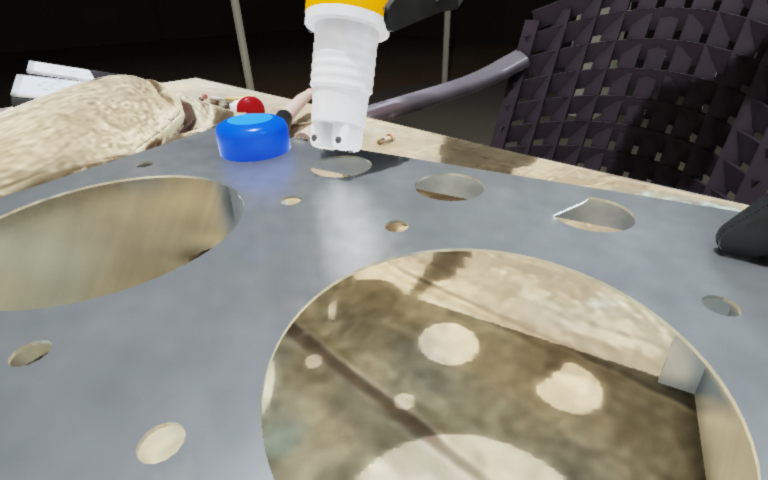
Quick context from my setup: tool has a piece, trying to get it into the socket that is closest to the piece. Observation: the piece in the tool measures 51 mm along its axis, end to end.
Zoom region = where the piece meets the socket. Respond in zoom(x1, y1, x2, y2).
zoom(160, 0, 440, 280)
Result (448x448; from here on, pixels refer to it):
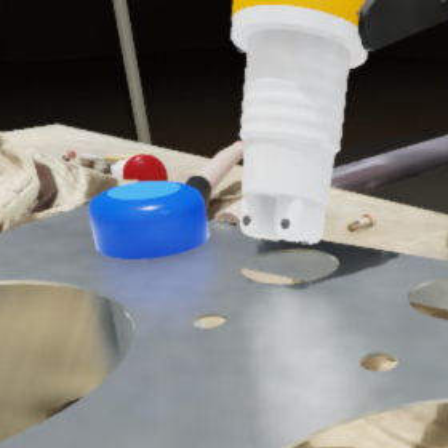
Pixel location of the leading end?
(280, 241)
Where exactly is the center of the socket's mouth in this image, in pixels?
(290, 265)
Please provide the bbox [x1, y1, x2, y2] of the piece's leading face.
[236, 235, 322, 246]
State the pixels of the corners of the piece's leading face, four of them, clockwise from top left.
(236, 235), (294, 241), (322, 246), (268, 241)
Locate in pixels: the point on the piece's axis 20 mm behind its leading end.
(290, 141)
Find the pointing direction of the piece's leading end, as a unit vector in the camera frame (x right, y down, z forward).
[-0.12, 0.98, 0.16]
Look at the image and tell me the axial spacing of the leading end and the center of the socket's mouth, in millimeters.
7.7
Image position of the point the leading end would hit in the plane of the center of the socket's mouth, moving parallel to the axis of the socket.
(283, 276)
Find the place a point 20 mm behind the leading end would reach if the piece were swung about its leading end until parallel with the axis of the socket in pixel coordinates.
(271, 140)
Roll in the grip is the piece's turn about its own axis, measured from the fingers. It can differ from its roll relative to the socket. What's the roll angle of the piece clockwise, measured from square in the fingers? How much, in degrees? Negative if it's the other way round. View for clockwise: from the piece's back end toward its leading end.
2
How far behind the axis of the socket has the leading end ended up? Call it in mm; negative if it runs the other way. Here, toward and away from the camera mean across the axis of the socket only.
-6.2
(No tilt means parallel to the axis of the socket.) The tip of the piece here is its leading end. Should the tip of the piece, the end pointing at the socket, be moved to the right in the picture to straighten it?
Yes
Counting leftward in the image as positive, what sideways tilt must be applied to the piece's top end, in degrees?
11°
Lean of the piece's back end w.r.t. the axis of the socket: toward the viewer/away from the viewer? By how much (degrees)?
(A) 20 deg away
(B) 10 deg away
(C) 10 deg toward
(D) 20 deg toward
A
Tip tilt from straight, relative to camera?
20° toward the camera.
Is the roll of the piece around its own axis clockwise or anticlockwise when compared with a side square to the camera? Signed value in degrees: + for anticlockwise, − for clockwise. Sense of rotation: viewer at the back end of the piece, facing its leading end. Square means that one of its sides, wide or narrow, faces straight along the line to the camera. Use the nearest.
-33
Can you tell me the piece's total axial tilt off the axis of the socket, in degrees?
23
